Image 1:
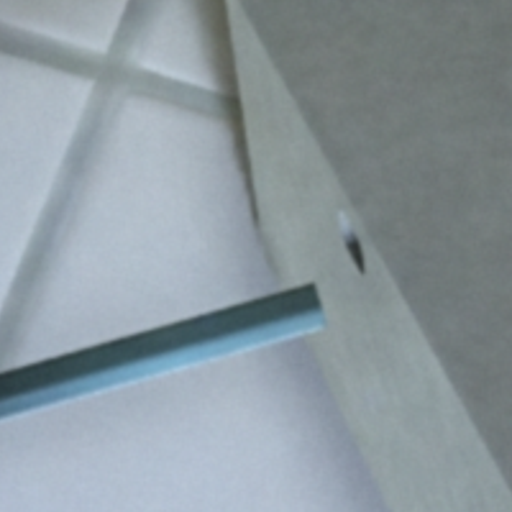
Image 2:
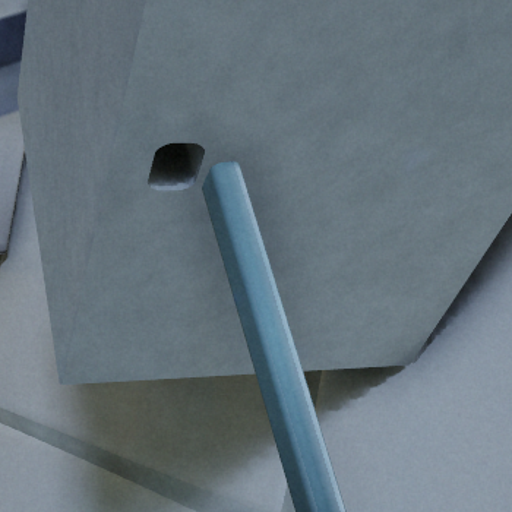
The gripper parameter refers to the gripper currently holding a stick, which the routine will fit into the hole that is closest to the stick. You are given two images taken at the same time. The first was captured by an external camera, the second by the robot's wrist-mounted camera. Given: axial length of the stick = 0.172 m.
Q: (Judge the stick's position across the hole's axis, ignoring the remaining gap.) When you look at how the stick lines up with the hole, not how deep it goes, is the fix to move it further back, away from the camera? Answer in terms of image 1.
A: Yes
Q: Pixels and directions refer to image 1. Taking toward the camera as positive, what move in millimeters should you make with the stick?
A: -1.4 mm
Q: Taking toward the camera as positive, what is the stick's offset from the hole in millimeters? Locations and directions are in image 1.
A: 1.4 mm
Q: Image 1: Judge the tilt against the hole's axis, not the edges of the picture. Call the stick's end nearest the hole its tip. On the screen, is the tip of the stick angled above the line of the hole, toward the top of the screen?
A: No
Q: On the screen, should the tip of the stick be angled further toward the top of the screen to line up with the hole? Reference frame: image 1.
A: Yes
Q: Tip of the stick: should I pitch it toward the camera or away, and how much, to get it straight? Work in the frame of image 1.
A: Away, 9°
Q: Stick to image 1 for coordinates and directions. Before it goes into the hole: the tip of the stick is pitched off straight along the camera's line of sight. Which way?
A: Toward the lens
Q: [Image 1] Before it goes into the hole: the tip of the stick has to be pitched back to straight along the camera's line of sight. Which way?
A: Away from the lens
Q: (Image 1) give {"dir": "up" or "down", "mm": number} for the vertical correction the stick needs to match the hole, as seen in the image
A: {"dir": "up", "mm": 4.5}
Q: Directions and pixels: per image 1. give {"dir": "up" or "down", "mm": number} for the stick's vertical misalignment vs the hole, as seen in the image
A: {"dir": "down", "mm": 4.5}
